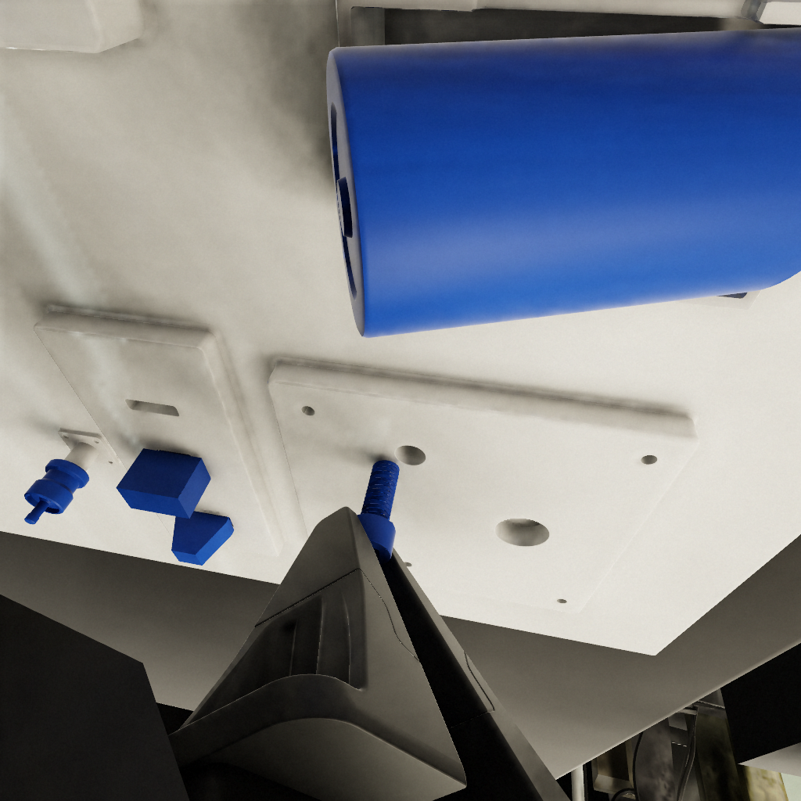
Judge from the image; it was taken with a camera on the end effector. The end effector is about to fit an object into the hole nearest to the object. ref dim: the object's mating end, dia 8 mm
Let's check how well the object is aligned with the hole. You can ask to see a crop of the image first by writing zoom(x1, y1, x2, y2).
zoom(320, 420, 470, 570)
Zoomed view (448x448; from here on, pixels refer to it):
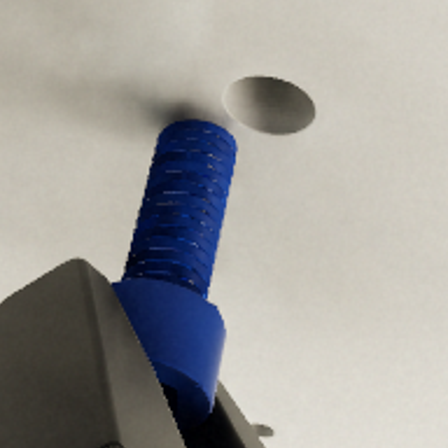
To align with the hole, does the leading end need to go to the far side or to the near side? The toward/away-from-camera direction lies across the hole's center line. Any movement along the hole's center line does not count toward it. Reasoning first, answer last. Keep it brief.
Leading end at [197, 144], hole at [268, 106]
Gap along the axis ≈ 1.6 mm
Pushed straight in, it lands at [201, 132]
Its miss has a component of 40.2 px to the far side
Scale that way ≈ 6.03 px/mm
Offset = 40.2 / 6.03 = 6.7 mm
=> Near side
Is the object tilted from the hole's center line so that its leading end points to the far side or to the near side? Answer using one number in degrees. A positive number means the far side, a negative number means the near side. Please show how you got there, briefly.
Leading end at [197, 144]
20 mm back along its center line: [158, 316]
If it were straight, that would be at [153, 322]
The difference has a component of 7.1 px to the near side
At about 5.43 px/mm, that's 7.1 / 5.43 = 1.3 mm
Its back end leans asin(1.3 / 20) = 4° that way, so its leading end points to the far side
=> 4
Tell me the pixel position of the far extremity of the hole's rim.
[261, 133]
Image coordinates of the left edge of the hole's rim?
[223, 96]
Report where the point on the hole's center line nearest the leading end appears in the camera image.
[265, 119]
